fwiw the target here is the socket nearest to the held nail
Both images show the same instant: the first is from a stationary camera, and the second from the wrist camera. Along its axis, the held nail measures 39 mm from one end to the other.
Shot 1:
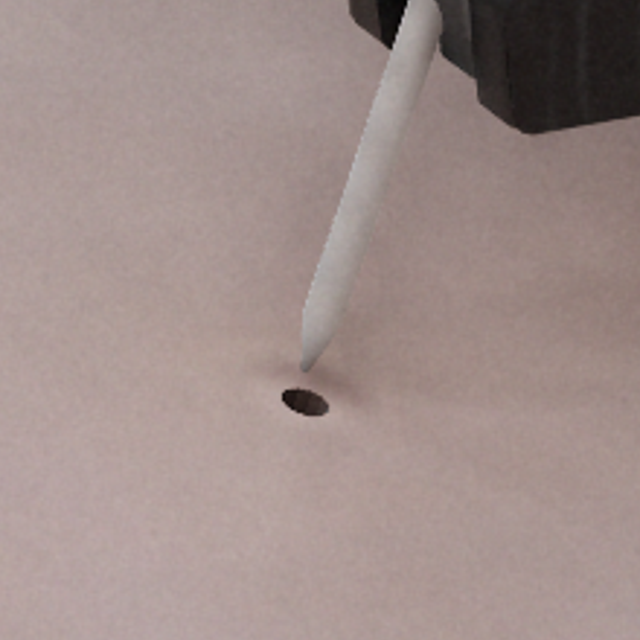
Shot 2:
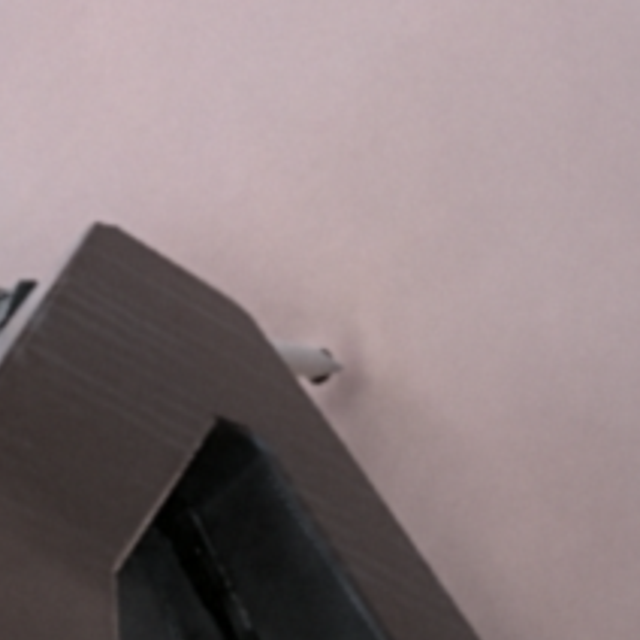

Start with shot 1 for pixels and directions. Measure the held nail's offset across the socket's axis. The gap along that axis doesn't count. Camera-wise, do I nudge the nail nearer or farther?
nearer
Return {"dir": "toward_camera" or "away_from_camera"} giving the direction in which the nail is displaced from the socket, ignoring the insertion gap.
{"dir": "away_from_camera"}
